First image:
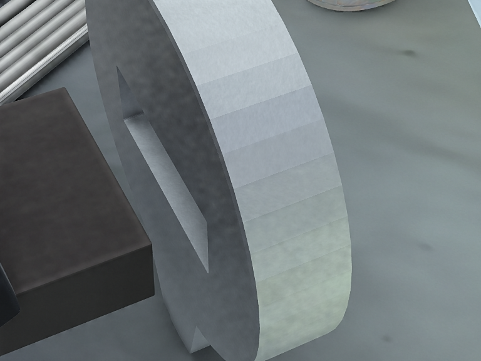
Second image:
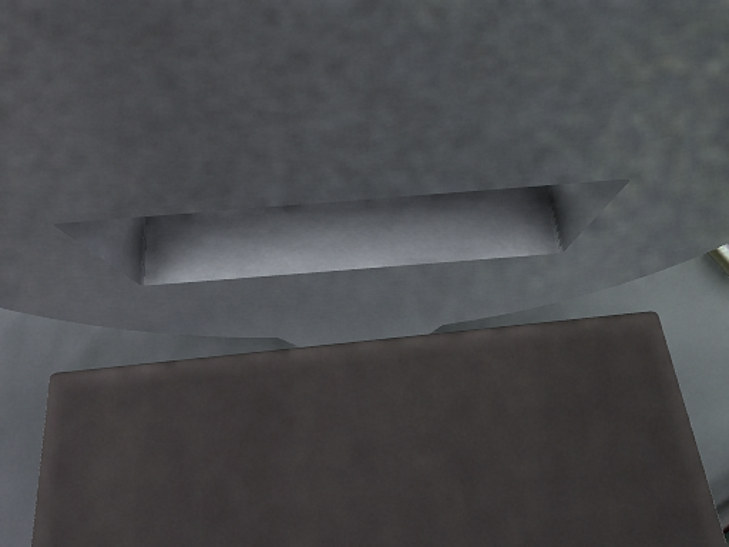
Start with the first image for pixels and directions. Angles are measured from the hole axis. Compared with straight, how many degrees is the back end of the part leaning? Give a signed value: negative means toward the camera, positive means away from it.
-3°

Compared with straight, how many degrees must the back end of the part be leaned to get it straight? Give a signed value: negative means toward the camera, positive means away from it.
+3°

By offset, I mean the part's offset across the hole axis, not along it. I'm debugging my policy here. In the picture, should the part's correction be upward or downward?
Upward

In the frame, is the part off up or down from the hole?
down

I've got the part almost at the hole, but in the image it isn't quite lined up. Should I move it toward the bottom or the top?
top
